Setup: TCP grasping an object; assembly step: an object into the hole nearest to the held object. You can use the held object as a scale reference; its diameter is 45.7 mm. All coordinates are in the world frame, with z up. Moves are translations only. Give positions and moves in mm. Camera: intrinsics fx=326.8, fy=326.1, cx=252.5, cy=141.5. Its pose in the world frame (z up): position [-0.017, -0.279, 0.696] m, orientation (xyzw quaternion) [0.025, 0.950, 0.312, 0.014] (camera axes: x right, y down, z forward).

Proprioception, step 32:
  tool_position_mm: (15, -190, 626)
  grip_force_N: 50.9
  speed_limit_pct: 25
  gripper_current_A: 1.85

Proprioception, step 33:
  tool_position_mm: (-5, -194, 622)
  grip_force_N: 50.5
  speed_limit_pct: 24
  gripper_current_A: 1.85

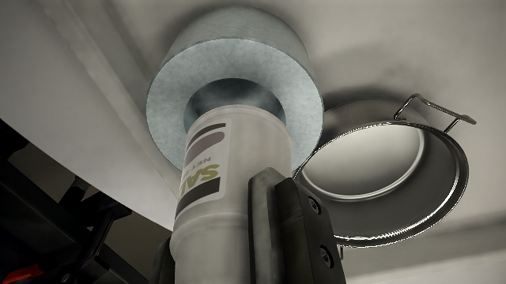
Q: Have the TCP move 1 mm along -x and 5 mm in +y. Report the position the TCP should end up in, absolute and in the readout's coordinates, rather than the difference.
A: (-6, -189, 622)
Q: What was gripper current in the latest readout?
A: 1.85 A
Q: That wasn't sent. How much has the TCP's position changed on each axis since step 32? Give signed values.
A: (-20, -4, -4)
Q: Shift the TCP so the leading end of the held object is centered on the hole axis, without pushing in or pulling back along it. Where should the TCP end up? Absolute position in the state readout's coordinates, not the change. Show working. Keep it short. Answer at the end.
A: Now at (-5, -194, 622)
Move by (3, -3, 0)
x: -5 + 3 = -2
y: -194 - 3 = -197
z: 622 + 0 = 622
So: (-2, -197, 622)
